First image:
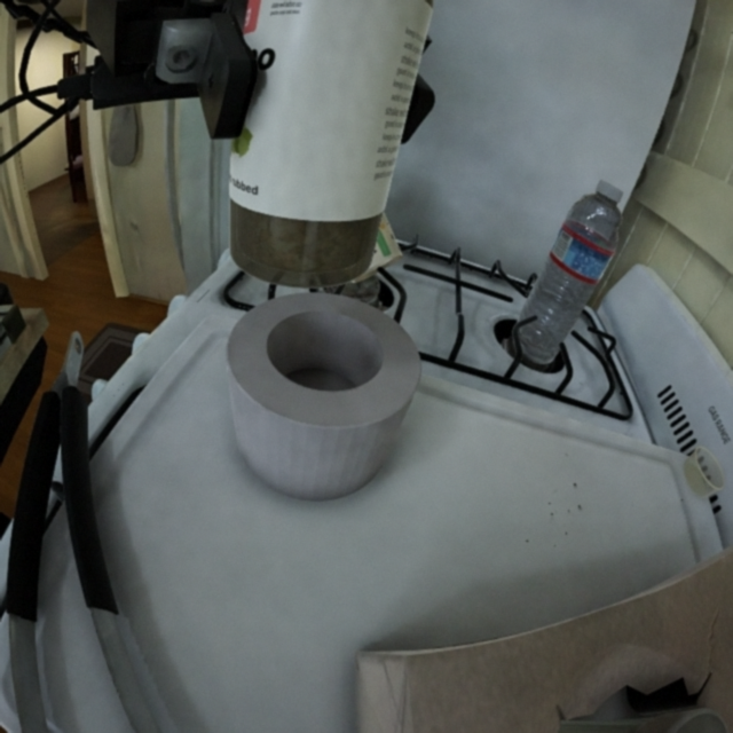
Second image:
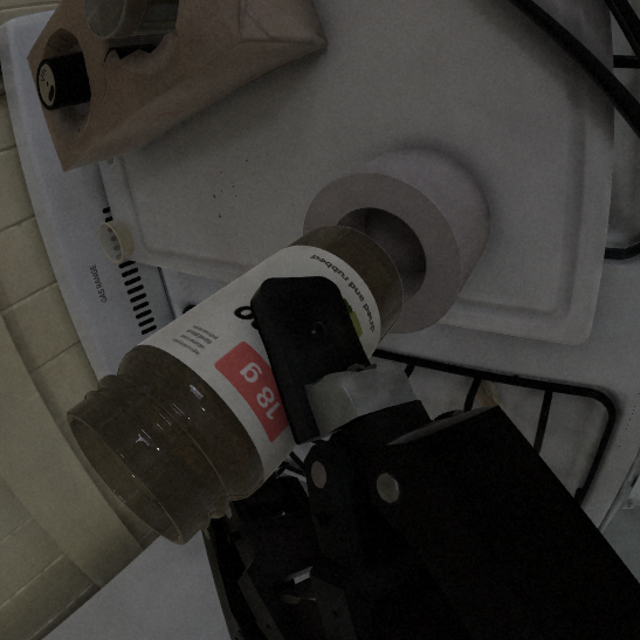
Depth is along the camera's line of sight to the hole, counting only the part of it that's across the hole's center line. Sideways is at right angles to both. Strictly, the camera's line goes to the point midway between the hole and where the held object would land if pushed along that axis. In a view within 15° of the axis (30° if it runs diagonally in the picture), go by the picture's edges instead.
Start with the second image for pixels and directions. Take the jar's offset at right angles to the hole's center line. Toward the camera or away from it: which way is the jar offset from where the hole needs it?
Toward
